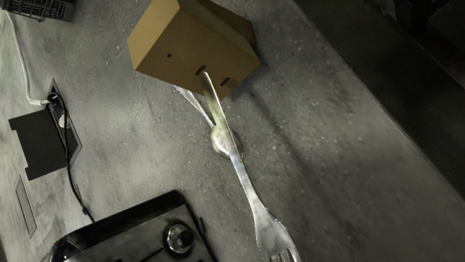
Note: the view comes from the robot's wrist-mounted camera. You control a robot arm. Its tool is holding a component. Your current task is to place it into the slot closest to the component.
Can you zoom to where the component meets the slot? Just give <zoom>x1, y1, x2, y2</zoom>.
<zoom>140, 20, 240, 120</zoom>
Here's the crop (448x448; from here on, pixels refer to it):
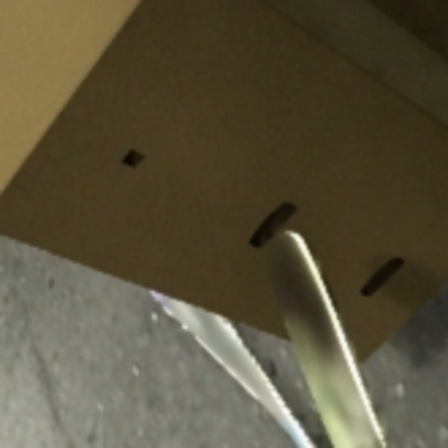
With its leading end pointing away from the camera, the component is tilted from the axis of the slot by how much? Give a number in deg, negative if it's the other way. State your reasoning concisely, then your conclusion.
If it were straight, the component would be seen about 47° from end-on
It's seen about 39° from end-on
Its tail end leans 47 - 39 = 8° toward the camera, so its leading end points away from the camera
=> 8
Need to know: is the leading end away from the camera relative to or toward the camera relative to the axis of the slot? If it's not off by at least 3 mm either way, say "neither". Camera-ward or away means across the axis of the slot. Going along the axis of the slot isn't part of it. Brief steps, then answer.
Leading end at (278, 240), slot at (271, 224)
Gap along the axis ≈ 15.4 mm
Pushed straight in, it lands at (254, 187)
Its miss has a component of 41.1 px toward the camera
Scale that way ≈ 3.62 px/mm
Offset = 41.1 / 3.62 = 11.4 mm
=> toward
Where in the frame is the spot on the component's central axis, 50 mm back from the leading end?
(356, 422)
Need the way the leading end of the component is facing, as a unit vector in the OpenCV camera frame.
[-0.33, -0.74, 0.58]
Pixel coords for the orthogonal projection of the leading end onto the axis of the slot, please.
(294, 276)
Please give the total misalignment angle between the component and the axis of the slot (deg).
7 degrees
